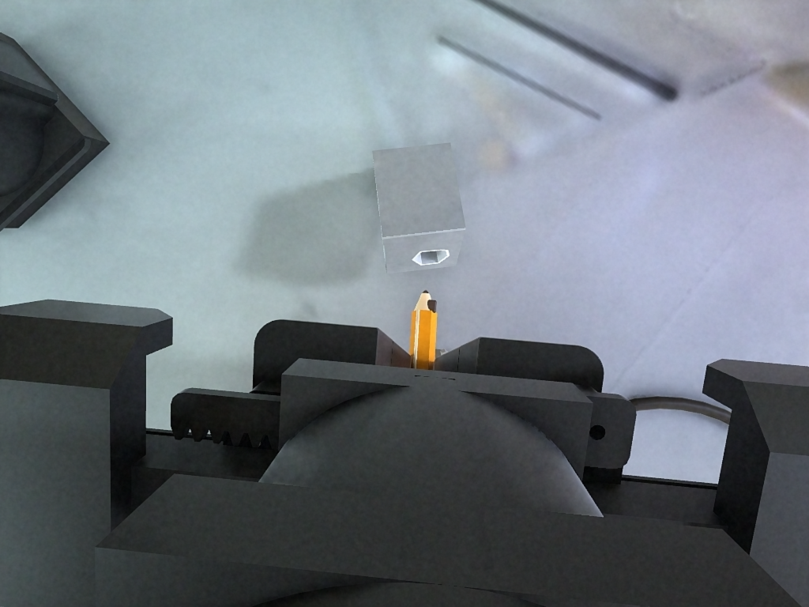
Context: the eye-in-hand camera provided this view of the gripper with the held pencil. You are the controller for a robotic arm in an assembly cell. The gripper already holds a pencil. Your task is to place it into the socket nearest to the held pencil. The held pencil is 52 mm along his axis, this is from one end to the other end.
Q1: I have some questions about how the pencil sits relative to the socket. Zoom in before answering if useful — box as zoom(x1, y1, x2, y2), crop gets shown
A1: zoom(330, 240, 510, 420)
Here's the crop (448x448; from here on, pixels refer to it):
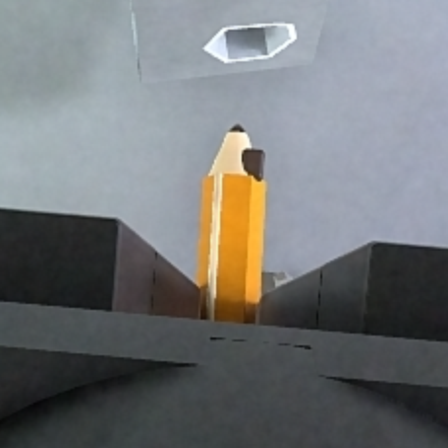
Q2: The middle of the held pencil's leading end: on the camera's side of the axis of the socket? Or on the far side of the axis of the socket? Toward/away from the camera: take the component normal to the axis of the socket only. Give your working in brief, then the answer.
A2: Leading end at [238, 119], socket at [250, 42]
Gap along the axis ≈ 11.0 mm
Pushed straight in, it lands at [229, 56]
Its miss has a component of 10.7 px away from the camera
Scale that way ≈ 2.4 px/mm
Offset = 10.7 / 2.4 = 4.5 mm
=> far side
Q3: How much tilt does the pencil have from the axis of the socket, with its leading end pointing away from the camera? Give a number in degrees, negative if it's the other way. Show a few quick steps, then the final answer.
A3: If it were straight, the pencil would be seen about 71° from end-on
It's seen about 75° from end-on
Its back end leans 75 - 71 = 4° away from the camera, so its leading end points towards the camera
=> -4
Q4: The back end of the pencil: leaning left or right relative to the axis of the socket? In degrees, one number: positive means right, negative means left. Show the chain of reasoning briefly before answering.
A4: Leading end at [238, 119]
30 mm back along its center line: [227, 305]
If it were straight, that would be at [264, 302]
The difference has a component of 37.4 px left
At about 6.46 px/mm, that's 37.4 / 6.46 = 5.8 mm
Its back end leans asin(5.8 / 30) = 11° that way, so its leading end points right
=> -11
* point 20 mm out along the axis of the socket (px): [268, 160]
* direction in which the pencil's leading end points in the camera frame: [0.07, -0.97, 0.22]
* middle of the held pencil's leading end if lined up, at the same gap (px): [260, 106]
